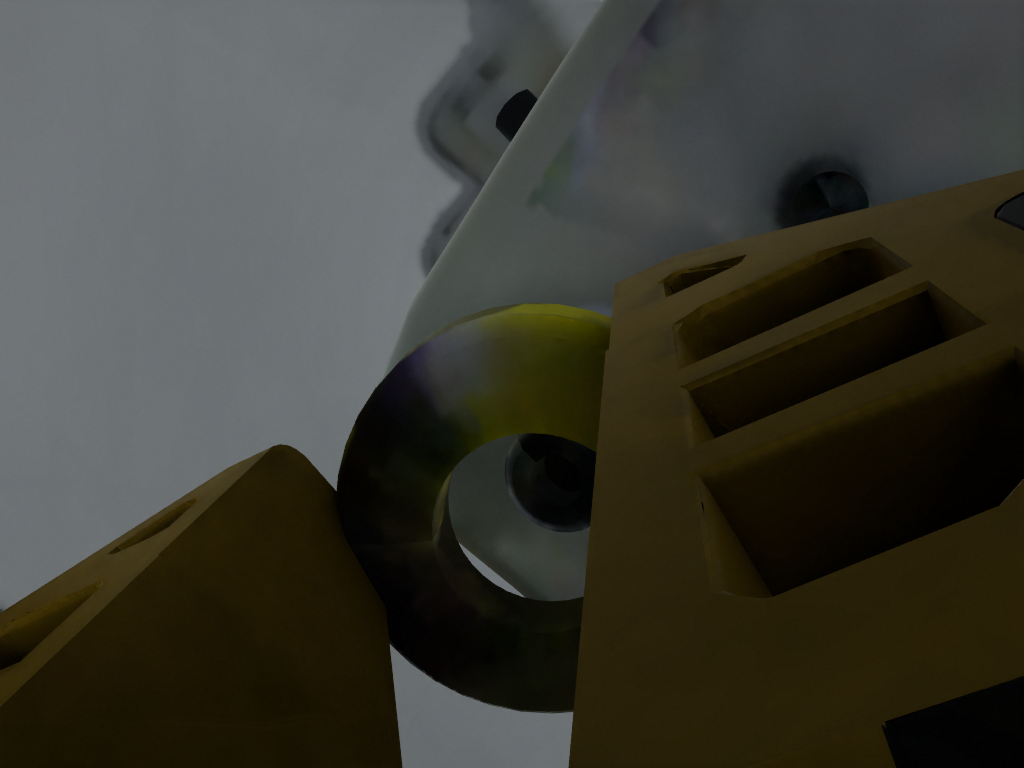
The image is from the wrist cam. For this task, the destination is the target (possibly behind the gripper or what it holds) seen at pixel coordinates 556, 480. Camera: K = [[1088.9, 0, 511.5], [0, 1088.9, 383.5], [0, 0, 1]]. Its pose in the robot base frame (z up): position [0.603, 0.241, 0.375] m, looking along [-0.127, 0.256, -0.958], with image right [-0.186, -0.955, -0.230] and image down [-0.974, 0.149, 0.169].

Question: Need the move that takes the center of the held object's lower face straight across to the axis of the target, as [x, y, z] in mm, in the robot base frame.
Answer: [-1.3, 1.9, 0.0]
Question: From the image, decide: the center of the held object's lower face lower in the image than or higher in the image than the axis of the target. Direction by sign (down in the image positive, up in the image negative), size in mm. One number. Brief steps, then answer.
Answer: Leading end at (541, 507), target at (556, 480)
Gap along the axis ≈ 15.3 mm
Pushed straight on, it lands at (572, 465)
Its miss has a component of 15.7 px up in the image
Scale that way ≈ 9.59 px/mm
Offset = 15.7 / 9.59 = 1.6 mm
Answer: -1.6
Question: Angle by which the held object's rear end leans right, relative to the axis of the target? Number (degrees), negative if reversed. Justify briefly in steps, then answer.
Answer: Leading end at (541, 507)
10 mm back along its center line: (526, 562)
If it were straight, that would be at (515, 542)
The difference has a component of 10.6 px right
At about 12.41 px/mm, that's 10.6 / 12.41 = 0.9 mm
Its rear end leans asin(0.9 / 10) = 5° that way, so its leading end points left
Answer: +5
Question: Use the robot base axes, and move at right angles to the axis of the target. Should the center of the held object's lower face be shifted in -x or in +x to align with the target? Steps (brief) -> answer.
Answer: Move right ≈ -1.6 mm, along [-0.19, -0.98, 0.00]
Move down in the image ≈ 1.6 mm, along [-0.98, 0.19, 0.00]
x: -1.6 × -0.19 + 1.6 × -0.98 = -1.3 mm
Answer: -x
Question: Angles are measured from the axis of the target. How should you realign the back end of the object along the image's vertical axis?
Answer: Tilt it up
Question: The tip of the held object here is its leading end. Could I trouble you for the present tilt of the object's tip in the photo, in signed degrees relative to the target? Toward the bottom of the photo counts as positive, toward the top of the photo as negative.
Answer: -9°
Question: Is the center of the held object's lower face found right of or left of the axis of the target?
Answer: right
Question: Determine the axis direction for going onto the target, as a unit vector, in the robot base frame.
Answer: [0.00, 0.00, -1.00]
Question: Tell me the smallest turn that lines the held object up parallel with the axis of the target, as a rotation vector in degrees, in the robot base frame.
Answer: [-3, 10, 0]
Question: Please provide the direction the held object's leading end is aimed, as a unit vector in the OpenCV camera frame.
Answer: [0.14, -0.32, 0.94]
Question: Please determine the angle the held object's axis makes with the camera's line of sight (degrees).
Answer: 26 degrees
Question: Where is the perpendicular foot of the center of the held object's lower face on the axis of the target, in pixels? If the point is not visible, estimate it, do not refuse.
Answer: (523, 524)
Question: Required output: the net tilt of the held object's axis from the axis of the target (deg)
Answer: 10 degrees
